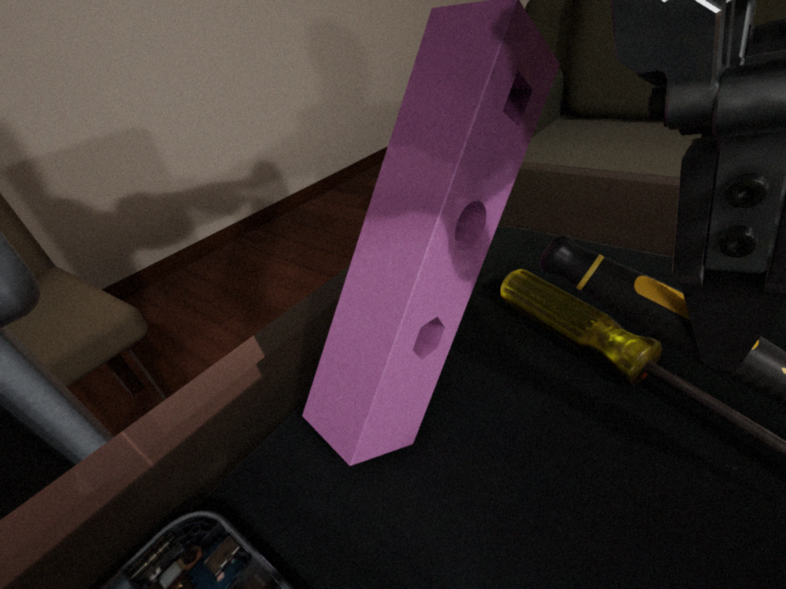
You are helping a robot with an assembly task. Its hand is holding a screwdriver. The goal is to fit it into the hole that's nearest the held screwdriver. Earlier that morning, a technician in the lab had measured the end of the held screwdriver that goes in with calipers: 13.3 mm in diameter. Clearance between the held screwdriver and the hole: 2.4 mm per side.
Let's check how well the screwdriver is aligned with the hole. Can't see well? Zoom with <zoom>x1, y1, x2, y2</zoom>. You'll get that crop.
<zoom>416, 70, 786, 440</zoom>
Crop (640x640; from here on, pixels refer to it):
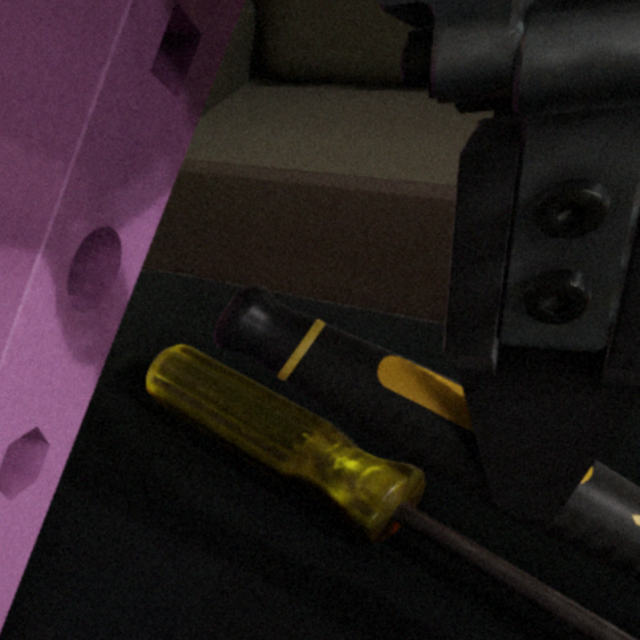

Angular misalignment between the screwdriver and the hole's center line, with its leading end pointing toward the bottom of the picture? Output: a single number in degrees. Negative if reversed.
-12

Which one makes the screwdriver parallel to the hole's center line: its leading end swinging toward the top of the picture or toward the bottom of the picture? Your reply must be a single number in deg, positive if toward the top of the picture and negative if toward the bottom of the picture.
-12

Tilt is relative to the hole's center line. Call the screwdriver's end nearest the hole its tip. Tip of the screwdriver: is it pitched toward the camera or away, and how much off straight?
Toward, 16°

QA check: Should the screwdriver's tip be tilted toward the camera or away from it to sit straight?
The tip should be tilted 16° away from the camera.

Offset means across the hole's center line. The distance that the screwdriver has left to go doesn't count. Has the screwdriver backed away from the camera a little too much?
Yes

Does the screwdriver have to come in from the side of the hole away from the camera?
Yes

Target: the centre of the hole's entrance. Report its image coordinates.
(95, 270)

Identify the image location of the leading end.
(227, 309)

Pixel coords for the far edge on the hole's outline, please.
(117, 277)

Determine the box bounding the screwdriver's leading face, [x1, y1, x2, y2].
[208, 280, 246, 338]

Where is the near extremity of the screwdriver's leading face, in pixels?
(222, 310)

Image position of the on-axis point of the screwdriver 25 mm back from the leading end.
(359, 382)

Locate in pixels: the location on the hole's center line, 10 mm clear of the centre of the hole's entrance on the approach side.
(136, 283)

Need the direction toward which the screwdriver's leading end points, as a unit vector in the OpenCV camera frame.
[-0.77, -0.54, 0.35]

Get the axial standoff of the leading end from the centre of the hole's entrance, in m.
0.027

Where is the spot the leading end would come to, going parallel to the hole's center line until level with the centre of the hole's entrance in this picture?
(105, 272)
